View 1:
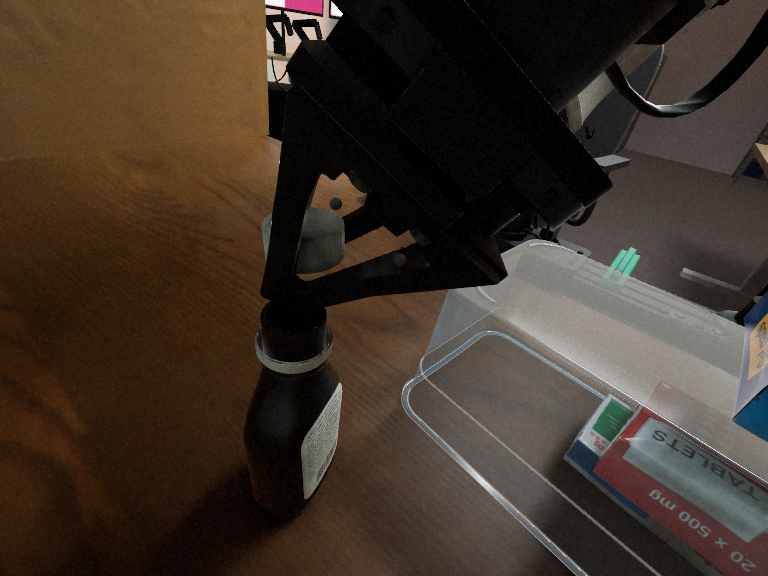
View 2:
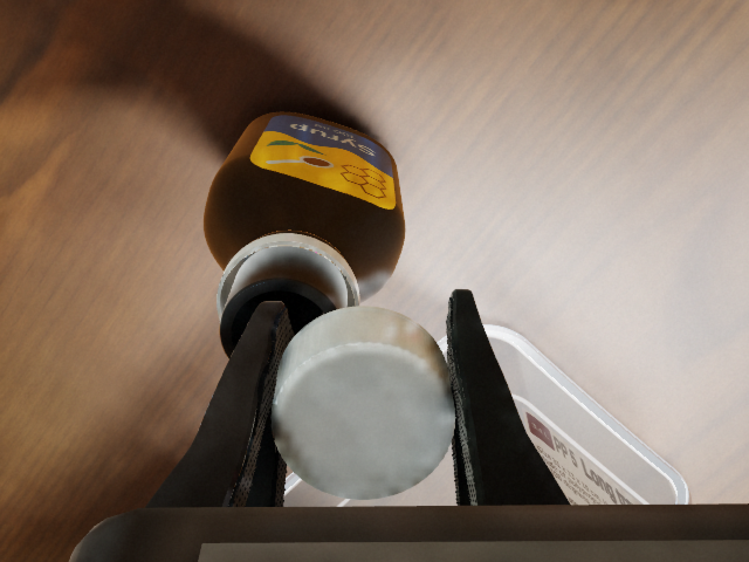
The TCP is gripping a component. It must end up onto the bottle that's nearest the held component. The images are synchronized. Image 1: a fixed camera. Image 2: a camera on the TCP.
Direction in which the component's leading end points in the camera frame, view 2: [-0.02, -0.36, 0.93]

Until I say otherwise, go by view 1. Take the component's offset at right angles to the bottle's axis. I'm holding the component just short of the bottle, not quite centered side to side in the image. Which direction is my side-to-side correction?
Leftward.

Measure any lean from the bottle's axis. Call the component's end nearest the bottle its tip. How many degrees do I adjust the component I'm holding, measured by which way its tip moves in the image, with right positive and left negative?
-4°

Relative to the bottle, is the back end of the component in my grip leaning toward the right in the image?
No
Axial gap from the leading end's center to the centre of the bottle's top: 16.8 mm
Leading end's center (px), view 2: x=363, y=384
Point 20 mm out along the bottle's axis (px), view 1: x=293, y=268
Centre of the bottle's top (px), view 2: x=281, y=336
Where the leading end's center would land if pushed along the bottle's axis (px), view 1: x=305, y=288
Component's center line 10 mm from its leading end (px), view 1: x=304, y=230

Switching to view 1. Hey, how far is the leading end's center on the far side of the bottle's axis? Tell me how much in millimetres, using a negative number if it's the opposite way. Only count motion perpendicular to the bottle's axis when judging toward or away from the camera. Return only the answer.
15.5

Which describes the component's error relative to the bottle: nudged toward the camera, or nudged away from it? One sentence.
It's nudged away from the camera.
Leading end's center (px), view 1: x=305, y=253
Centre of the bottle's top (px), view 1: x=294, y=312
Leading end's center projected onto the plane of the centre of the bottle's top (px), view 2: x=364, y=338
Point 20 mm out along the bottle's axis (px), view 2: x=269, y=392

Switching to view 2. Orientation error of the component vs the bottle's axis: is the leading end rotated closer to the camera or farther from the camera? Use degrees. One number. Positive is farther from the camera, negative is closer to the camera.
4

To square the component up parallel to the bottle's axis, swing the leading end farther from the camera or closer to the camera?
Closer
